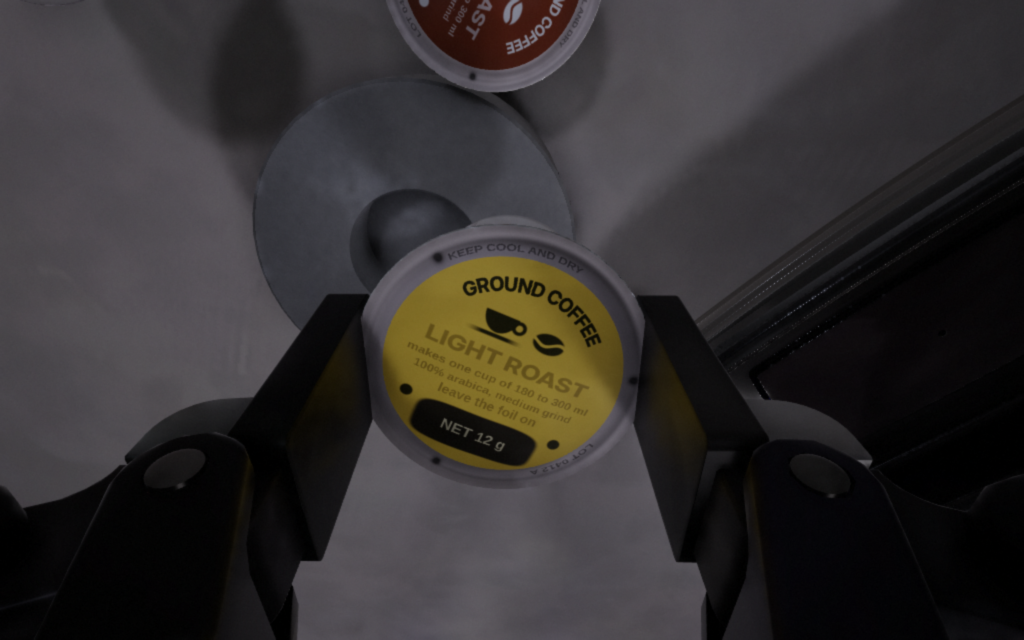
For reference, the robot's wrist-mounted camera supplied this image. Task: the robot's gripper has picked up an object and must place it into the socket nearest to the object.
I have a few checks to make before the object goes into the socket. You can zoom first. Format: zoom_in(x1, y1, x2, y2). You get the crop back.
zoom_in(290, 0, 830, 540)
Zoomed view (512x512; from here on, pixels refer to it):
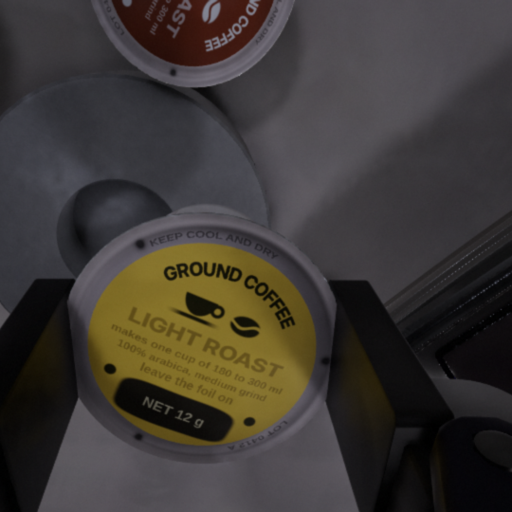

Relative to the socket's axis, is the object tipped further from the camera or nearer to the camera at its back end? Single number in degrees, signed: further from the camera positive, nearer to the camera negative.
-5

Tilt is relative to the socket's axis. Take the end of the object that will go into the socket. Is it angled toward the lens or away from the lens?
Away from the lens

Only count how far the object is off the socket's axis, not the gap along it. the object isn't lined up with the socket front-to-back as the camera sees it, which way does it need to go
back, away from the camera

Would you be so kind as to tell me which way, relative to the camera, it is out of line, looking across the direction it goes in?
Toward the camera

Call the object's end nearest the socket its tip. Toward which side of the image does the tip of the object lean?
Right
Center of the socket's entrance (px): [119, 242]
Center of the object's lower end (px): [206, 272]
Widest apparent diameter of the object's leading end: 139 px
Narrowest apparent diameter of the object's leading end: 131 px
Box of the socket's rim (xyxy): [56, 179, 181, 297]
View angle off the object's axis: 19°
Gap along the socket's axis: 30 mm
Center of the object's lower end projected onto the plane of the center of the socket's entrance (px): [207, 234]
